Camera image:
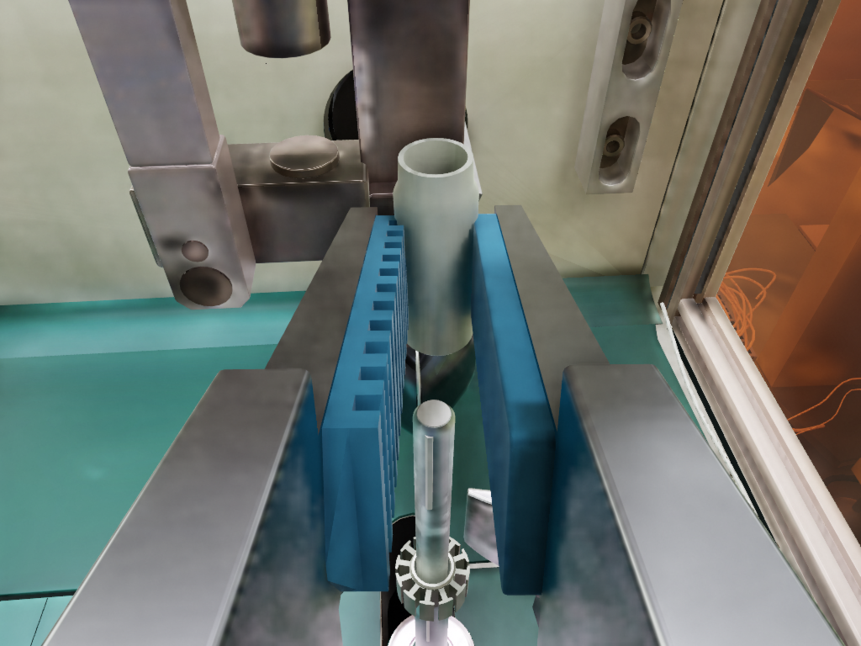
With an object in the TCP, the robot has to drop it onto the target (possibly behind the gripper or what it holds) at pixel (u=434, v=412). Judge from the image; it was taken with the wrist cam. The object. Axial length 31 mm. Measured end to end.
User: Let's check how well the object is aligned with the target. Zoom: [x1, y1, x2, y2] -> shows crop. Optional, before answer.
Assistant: [270, 150, 600, 480]
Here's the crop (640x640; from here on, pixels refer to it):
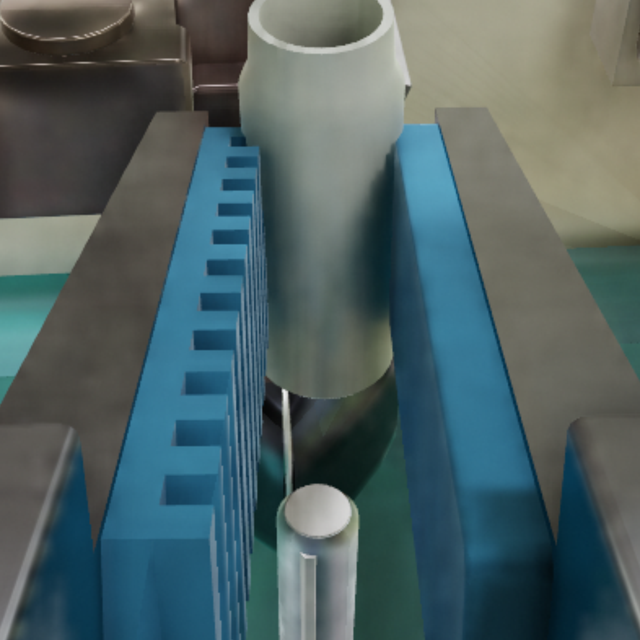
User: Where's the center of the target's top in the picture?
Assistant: (317, 509)
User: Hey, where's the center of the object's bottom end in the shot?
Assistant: (324, 352)
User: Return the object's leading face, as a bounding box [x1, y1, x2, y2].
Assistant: [256, 304, 393, 403]
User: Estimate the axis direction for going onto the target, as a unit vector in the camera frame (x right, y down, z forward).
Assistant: [0.00, 0.71, 0.70]
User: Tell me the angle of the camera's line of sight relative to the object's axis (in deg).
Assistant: 44°
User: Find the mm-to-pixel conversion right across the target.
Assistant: 11.2
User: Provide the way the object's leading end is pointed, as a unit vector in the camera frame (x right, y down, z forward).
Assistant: [0.02, 0.71, 0.71]
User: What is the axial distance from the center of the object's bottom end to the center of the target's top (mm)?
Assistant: 17.7 mm
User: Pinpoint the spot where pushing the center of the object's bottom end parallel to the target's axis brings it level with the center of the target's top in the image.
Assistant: (322, 489)
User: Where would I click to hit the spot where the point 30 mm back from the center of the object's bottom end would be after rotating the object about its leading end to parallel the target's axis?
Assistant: (329, 19)
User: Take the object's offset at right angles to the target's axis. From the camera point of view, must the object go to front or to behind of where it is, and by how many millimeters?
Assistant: To front, 2.2 mm
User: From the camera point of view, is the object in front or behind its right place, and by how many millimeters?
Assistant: Behind, 2.2 mm
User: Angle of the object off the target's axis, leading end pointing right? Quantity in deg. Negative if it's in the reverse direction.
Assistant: 1
